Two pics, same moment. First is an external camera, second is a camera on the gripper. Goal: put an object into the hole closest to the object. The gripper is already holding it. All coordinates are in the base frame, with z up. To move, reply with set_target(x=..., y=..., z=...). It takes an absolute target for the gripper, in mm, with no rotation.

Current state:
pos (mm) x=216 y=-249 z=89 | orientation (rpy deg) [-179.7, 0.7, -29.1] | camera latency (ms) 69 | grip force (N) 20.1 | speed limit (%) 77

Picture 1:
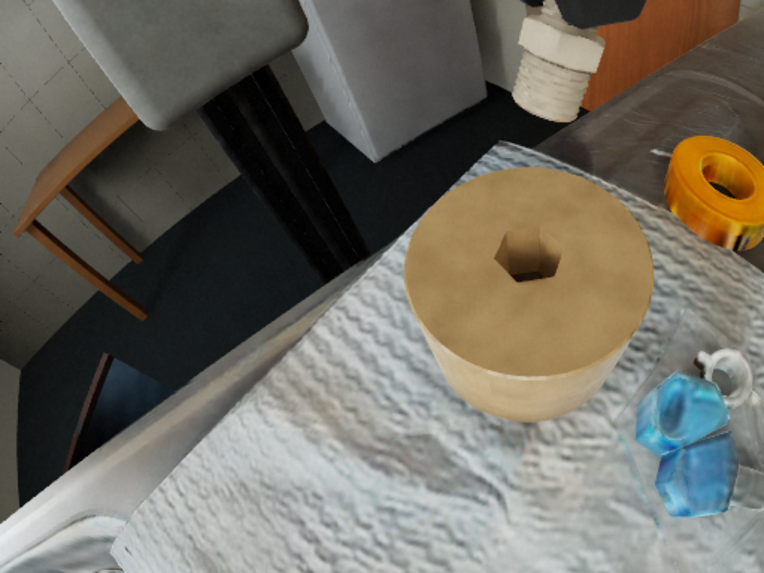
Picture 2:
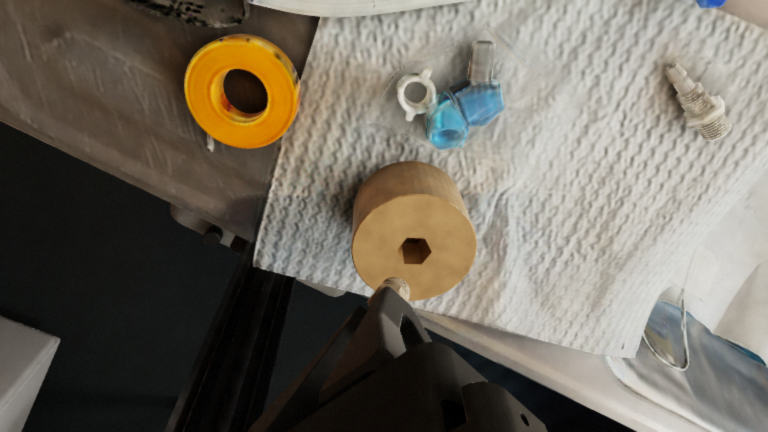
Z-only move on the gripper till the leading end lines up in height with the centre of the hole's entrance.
set_target(x=216, y=-249, z=55)
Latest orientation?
[-179.7, 0.7, -29.1]
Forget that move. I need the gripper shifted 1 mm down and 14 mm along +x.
set_target(x=230, y=-249, z=88)
